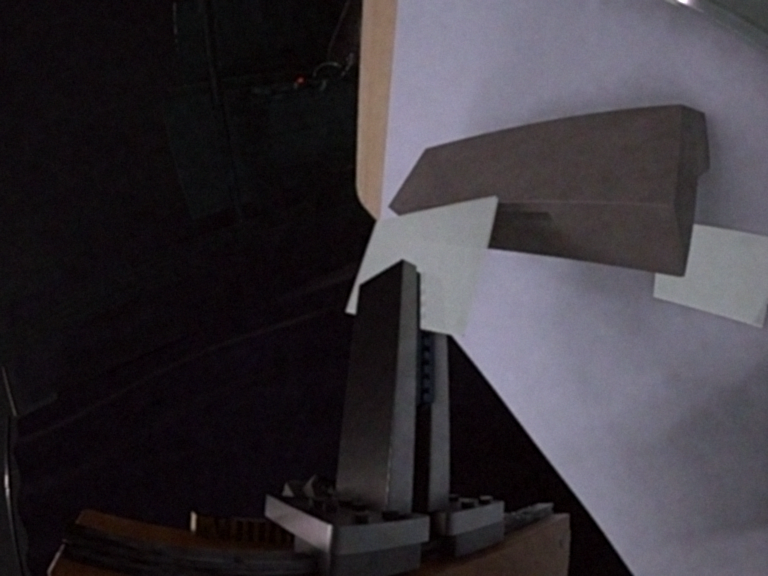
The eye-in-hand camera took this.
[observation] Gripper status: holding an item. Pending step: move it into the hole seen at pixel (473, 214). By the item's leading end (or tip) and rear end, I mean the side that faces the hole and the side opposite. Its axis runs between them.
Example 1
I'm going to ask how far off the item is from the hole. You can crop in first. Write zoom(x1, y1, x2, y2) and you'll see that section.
zoom(310, 70, 620, 380)
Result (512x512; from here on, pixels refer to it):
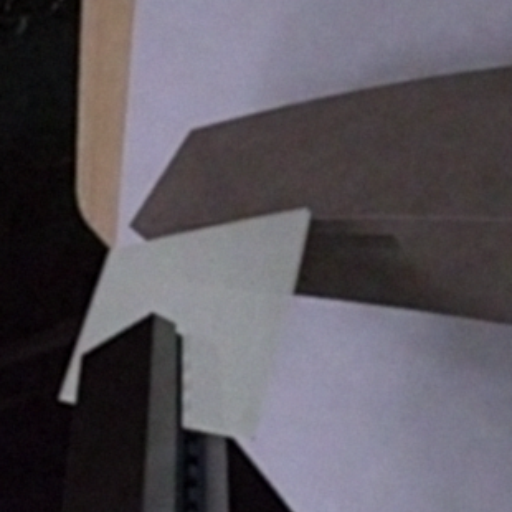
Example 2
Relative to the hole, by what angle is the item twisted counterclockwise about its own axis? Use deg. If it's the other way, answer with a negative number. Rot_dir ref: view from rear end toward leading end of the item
-1
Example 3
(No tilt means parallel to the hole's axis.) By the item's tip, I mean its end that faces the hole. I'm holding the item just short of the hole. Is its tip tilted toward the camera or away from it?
Away from the camera.
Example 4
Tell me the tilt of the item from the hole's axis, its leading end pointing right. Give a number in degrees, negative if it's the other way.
-13
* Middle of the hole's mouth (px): [270, 239]
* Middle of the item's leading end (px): [192, 232]
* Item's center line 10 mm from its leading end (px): [179, 274]
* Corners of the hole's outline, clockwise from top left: [176, 234], [393, 234], [403, 249], [187, 244]
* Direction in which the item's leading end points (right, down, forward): [0.29, -0.94, 0.16]
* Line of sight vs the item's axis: 66°
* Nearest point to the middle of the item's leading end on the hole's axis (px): [254, 268]
